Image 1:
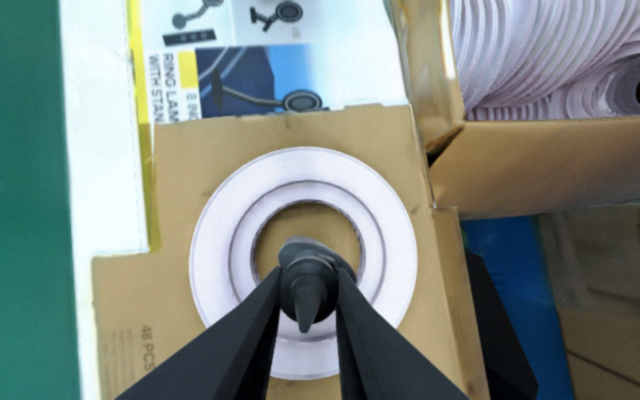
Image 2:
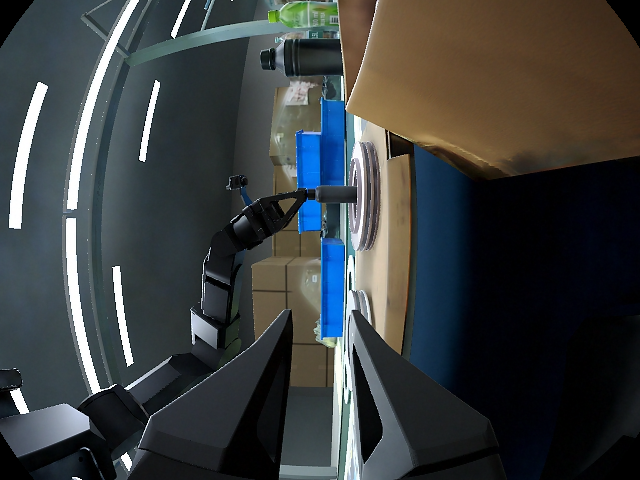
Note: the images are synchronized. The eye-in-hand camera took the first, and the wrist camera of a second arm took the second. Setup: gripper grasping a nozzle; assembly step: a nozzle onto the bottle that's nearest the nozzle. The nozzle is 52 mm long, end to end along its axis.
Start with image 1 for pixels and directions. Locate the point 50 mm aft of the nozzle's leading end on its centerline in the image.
[304, 324]
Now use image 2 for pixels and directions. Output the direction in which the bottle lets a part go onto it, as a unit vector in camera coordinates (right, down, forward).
[1.00, 0.00, -0.01]
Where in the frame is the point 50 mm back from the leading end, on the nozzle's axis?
[279, 193]
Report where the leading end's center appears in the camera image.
[306, 195]
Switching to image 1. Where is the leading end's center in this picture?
[309, 283]
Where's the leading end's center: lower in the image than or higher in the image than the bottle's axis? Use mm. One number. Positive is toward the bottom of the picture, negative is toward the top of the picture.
1
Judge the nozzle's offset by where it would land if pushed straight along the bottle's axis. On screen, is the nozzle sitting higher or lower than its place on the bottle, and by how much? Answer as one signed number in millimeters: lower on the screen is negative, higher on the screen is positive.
-1 mm
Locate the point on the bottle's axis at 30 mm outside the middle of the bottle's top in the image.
[332, 298]
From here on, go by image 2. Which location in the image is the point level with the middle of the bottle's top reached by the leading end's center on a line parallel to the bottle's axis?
[308, 195]
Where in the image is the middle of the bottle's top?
[307, 194]
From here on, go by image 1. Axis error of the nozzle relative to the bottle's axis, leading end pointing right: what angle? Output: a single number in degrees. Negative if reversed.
5
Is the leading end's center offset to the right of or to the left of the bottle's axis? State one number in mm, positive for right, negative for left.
-7
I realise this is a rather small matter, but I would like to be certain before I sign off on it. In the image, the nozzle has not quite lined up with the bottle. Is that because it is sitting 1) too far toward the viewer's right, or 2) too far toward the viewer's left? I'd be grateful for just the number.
2
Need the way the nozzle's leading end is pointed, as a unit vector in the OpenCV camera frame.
[-0.02, 0.15, 0.99]
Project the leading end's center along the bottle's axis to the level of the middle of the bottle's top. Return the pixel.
[308, 281]
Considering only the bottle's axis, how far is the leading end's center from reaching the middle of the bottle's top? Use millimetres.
3 mm
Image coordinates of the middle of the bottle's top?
[322, 278]
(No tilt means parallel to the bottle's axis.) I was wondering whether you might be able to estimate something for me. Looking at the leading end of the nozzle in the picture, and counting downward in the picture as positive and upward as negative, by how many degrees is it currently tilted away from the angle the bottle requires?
+3°
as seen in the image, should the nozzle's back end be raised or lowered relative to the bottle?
it should be lowered.
